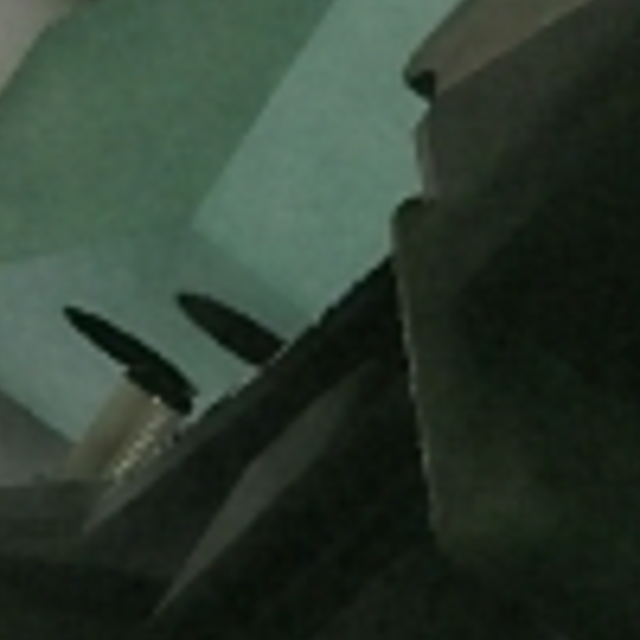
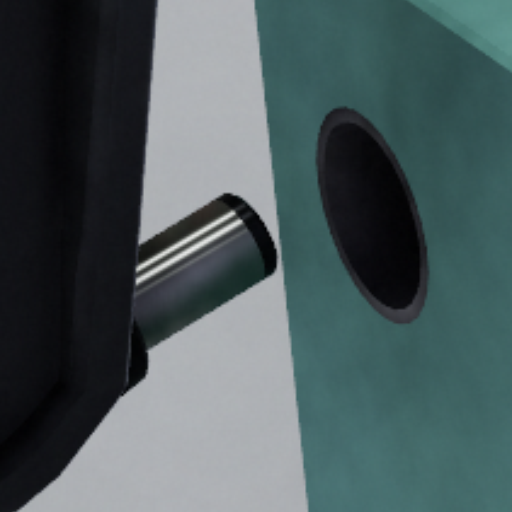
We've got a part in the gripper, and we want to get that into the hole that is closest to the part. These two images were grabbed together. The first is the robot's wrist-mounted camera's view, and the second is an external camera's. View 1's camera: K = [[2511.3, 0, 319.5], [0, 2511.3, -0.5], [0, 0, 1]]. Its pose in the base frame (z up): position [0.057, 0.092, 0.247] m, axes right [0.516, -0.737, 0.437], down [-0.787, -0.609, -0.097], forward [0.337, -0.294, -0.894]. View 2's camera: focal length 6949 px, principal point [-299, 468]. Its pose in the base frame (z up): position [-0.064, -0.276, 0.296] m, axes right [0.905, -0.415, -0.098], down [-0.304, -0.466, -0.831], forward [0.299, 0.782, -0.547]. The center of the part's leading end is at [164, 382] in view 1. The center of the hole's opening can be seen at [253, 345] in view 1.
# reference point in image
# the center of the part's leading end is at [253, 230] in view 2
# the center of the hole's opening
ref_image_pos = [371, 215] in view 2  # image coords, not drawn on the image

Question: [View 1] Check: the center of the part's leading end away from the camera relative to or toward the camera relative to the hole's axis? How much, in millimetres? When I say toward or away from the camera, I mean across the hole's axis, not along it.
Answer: 0 mm
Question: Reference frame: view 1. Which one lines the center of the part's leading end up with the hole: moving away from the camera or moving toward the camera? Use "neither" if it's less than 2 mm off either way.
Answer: neither
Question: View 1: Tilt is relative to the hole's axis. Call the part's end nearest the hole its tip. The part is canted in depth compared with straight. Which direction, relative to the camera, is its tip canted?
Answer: Toward the camera
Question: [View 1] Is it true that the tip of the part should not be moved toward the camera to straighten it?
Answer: Yes
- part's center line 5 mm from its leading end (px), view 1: [124, 444]
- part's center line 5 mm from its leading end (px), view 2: [183, 273]
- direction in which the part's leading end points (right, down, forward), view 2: [0.83, -0.51, 0.23]
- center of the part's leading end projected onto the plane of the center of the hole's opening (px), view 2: [340, 201]
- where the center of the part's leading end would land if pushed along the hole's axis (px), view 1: [208, 314]
